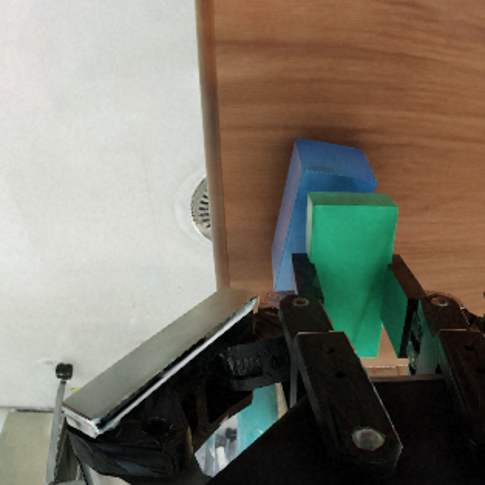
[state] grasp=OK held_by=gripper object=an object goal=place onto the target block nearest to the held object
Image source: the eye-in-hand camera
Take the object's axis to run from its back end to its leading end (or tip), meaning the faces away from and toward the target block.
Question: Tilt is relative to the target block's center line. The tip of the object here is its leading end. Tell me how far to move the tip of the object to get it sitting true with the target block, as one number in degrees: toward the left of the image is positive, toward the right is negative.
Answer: -3°
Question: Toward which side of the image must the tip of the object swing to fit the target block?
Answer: Right
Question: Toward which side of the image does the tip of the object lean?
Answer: Left
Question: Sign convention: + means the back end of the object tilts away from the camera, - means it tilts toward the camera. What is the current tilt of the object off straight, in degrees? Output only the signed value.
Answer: -13
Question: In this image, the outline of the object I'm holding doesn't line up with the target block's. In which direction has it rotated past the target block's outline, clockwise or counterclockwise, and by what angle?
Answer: Counterclockwise, 9°.
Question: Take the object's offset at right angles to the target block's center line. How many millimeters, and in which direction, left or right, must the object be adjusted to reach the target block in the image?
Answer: 4.8 mm, left
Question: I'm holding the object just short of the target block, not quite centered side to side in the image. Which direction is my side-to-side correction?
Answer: Leftward.
